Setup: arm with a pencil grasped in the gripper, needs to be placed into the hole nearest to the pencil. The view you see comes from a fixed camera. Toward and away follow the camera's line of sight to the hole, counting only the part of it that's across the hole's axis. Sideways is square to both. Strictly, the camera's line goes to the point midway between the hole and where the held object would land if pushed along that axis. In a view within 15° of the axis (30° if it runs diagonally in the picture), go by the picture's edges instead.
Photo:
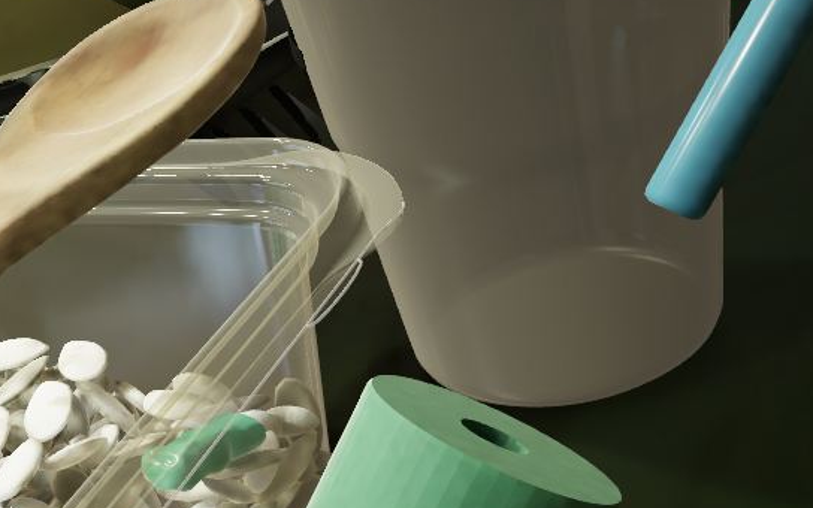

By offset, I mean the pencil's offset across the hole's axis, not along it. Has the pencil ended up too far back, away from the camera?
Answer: Yes
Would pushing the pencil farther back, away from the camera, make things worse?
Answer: Yes
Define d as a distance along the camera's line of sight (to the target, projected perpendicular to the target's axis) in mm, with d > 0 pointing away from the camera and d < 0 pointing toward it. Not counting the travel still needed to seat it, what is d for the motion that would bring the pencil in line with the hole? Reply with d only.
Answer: -3.2
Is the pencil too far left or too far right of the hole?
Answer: right
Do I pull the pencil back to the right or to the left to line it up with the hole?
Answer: left
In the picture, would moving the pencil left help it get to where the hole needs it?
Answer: Yes
